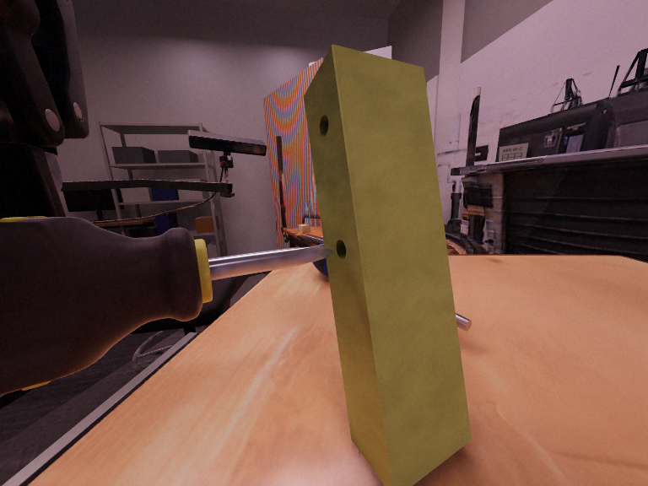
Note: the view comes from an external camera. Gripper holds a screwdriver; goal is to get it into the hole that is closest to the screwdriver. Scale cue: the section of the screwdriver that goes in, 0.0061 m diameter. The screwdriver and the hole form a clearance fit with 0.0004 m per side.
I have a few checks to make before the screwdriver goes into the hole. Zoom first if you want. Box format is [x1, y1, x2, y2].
[230, 180, 360, 310]
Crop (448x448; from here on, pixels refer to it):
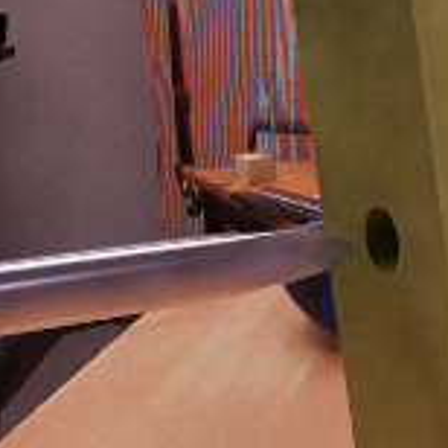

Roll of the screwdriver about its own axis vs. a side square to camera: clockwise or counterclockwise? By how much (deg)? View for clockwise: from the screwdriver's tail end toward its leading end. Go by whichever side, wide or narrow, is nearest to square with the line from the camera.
6 degrees counterclockwise

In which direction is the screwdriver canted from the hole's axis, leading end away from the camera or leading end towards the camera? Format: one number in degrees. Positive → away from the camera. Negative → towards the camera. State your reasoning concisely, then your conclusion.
Leading end at [351, 247]
20 mm back along its center line: [159, 275]
If it were straight, that would be at [156, 280]
The difference has a component of 3.3 px towards the camera
At about 2.52 px/mm, that's 3.3 / 2.52 = 1.3 mm
Its tail end leans asin(1.3 / 20) = 4° that way, so its leading end points away from the camera
Answer: 4

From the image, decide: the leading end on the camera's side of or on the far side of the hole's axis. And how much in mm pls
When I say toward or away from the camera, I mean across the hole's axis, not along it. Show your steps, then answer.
Leading end at [351, 247], hole at [381, 240]
Gap along the axis ≈ 3.4 mm
Pushed straight in, it lands at [380, 242]
Its miss has a component of 1.0 px away from the camera
Scale that way ≈ 4.71 px/mm
Offset = 1.0 / 4.71 = 0.2 mm
Answer: 0.2 mm to the far side

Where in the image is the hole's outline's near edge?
[398, 237]

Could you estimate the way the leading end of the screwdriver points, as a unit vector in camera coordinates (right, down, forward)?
[0.87, -0.11, 0.48]

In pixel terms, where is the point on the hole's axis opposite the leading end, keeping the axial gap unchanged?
[352, 245]
